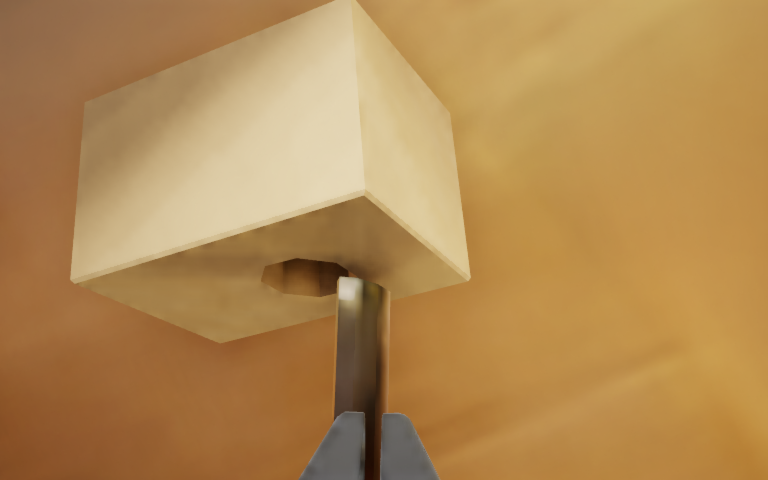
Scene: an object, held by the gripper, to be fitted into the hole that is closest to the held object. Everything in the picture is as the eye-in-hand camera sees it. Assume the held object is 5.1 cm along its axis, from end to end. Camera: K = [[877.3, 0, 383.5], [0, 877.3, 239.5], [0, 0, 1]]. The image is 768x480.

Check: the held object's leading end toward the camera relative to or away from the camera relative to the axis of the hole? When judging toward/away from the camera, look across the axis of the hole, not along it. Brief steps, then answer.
Leading end at (363, 282), hole at (309, 278)
Gap along the axis ≈ 1.9 mm
Pushed straight in, it lands at (363, 269)
Its miss has a component of 5.7 px toward the camera
Scale that way ≈ 2.73 px/mm
Offset = 5.7 / 2.73 = 2.1 mm
Final answer: toward
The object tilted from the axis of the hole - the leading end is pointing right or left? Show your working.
Leading end at (363, 282)
10 mm back along its center line: (361, 353)
If it were straight, that would be at (368, 350)
The difference has a component of 6.7 px left
At about 7.36 px/mm, that's 6.7 / 7.36 = 0.9 mm
Its rear end leans asin(0.9 / 10) = 5° that way, so its leading end points right
Final answer: right
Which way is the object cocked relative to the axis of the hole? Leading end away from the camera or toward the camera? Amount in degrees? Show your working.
If it were straight, the object would be seen about 68° from end-on
It's seen about 74° from end-on
Its rear end leans 74 - 68 = 6° away from the camera, so its leading end points toward the camera
Final answer: toward, 6°
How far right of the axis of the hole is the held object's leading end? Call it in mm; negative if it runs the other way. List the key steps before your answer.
Leading end at (363, 282), hole at (309, 278)
Gap along the axis ≈ 1.9 mm
Pushed straight in, it lands at (363, 269)
Its miss has a component of 54.4 px right
Scale that way ≈ 7.06 px/mm
Offset = 54.4 / 7.06 = 7.7 mm
Final answer: 7.7
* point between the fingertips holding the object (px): (373, 448)
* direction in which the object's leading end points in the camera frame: [0.02, -0.95, 0.32]
